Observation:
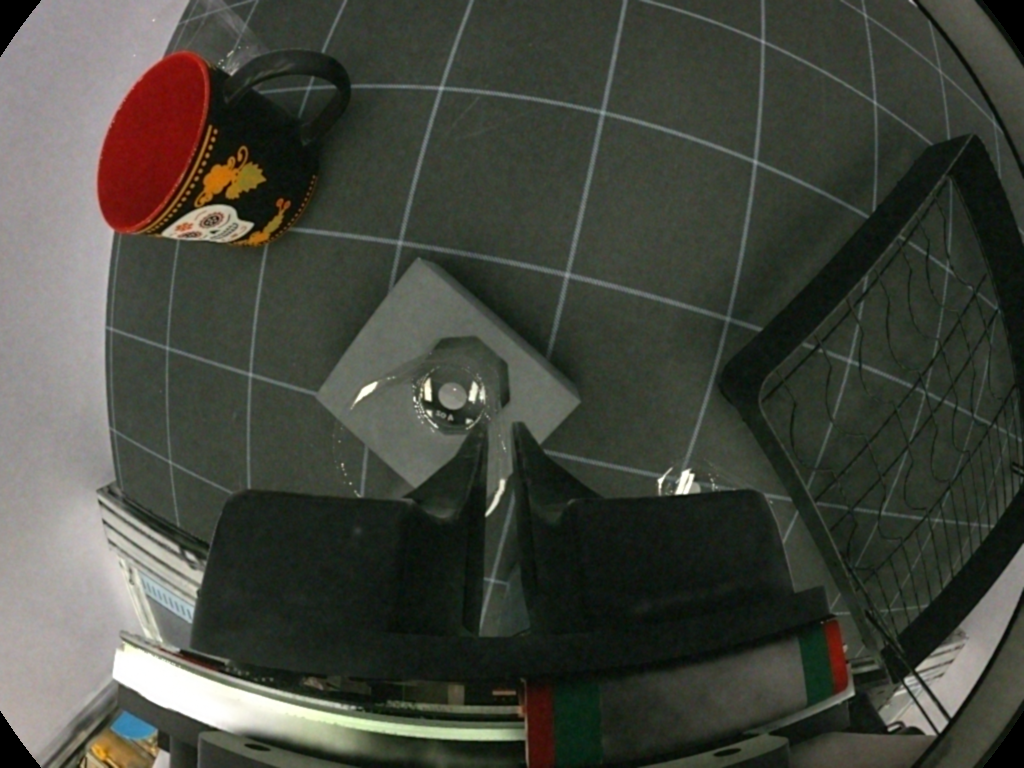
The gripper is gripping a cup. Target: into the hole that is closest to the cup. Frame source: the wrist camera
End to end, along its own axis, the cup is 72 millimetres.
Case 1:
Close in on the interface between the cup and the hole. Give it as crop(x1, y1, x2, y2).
crop(350, 280, 560, 490)
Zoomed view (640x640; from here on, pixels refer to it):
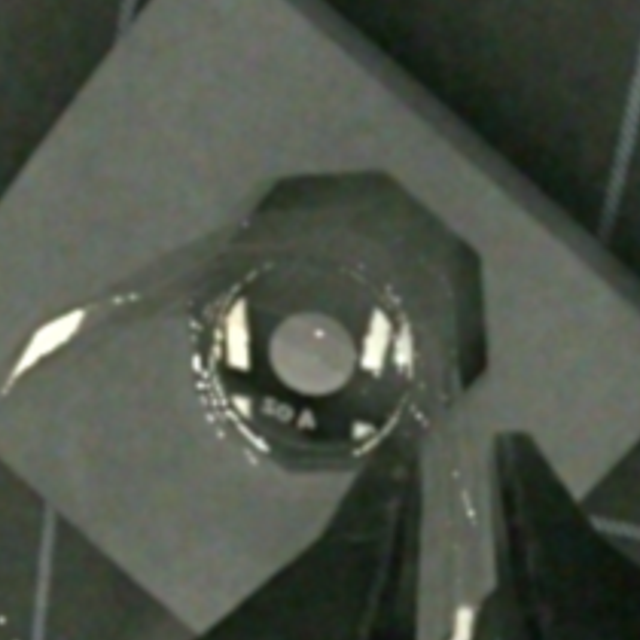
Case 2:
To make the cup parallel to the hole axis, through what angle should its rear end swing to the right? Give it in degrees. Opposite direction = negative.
-1
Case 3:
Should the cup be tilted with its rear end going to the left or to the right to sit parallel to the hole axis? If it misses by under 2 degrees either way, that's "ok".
ok
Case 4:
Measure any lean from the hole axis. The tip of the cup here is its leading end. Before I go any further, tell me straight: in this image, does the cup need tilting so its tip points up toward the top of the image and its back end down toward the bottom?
No
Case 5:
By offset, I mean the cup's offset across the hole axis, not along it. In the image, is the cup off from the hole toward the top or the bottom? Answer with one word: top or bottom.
bottom
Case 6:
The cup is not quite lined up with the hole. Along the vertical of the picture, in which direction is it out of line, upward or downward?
Downward
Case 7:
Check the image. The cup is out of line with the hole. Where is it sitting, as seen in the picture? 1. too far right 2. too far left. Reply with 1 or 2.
2
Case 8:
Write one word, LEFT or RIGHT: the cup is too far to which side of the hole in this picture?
LEFT
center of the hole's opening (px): (333, 326)
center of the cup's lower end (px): (321, 339)
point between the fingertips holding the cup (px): (456, 418)
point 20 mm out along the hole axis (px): (306, 352)
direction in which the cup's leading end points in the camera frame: [0.07, -0.33, 0.94]
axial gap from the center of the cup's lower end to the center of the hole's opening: 6 mm
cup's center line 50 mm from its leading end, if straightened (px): (237, 421)
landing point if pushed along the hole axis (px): (328, 332)
